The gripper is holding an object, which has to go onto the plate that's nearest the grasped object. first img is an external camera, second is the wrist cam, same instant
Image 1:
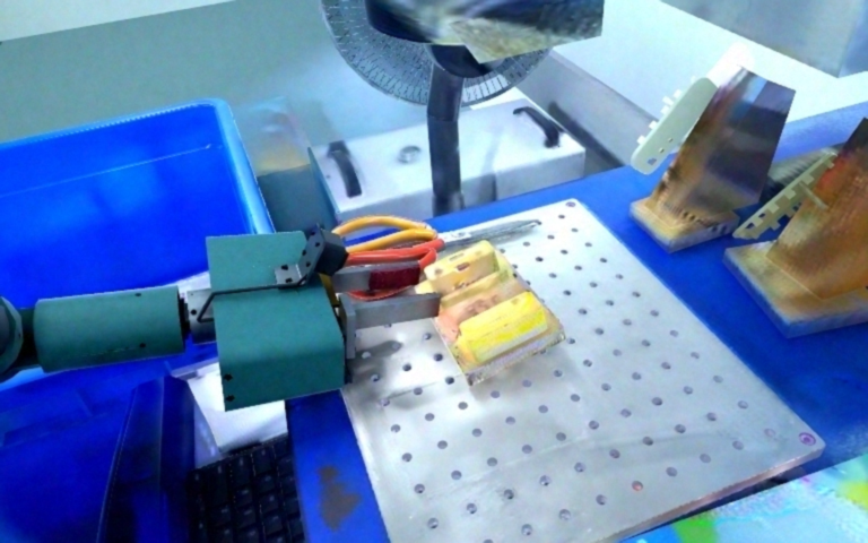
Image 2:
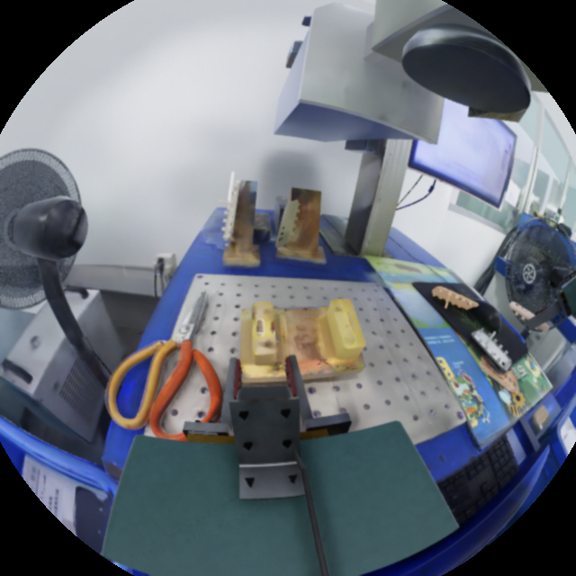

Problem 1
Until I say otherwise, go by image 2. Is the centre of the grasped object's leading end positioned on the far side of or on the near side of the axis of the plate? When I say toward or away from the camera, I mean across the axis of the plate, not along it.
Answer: Near side

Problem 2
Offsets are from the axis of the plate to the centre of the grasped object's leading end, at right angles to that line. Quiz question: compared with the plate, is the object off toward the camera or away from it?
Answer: Toward it

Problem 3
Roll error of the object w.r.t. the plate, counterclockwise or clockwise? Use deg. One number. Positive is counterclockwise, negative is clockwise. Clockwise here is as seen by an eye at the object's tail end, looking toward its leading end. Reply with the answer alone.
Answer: 0.4

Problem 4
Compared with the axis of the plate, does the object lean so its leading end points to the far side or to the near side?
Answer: Far side
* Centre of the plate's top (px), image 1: [518, 343]
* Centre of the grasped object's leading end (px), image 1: [486, 316]
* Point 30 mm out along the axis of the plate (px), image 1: [519, 313]
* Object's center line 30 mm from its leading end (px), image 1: [476, 287]
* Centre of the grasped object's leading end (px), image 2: [299, 344]
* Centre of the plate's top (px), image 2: [311, 342]
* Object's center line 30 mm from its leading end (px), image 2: [303, 326]
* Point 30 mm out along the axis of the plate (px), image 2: [317, 322]
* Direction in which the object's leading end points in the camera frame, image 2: [-0.07, 0.70, 0.71]
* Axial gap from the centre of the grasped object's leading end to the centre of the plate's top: 18 mm
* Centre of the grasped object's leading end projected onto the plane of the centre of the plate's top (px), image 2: [296, 355]
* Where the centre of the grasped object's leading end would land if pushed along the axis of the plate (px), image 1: [486, 333]
